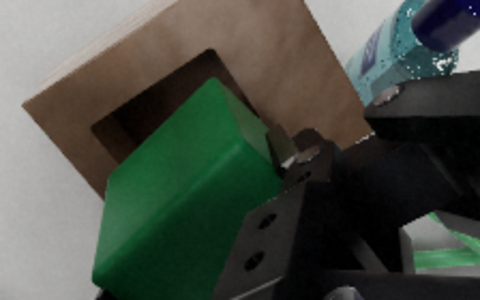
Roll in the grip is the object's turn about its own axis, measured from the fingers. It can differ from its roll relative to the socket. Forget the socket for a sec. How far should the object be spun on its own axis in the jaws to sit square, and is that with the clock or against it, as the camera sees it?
7 degrees with the clock

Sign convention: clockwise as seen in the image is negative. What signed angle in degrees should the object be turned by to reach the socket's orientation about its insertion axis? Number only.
-11

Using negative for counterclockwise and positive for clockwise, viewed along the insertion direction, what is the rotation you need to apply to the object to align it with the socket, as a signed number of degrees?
+11°

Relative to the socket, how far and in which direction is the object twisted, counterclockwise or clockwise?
It's twisted 11° counterclockwise.

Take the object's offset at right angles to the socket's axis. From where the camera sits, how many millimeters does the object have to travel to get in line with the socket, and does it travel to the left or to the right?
5 mm, to the left

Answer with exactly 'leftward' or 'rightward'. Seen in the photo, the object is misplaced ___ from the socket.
rightward

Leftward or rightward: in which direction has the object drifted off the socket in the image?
Rightward

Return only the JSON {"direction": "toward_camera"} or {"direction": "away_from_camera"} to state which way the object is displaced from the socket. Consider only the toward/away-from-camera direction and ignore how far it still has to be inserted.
{"direction": "away_from_camera"}

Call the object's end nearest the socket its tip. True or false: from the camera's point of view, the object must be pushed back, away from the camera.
False
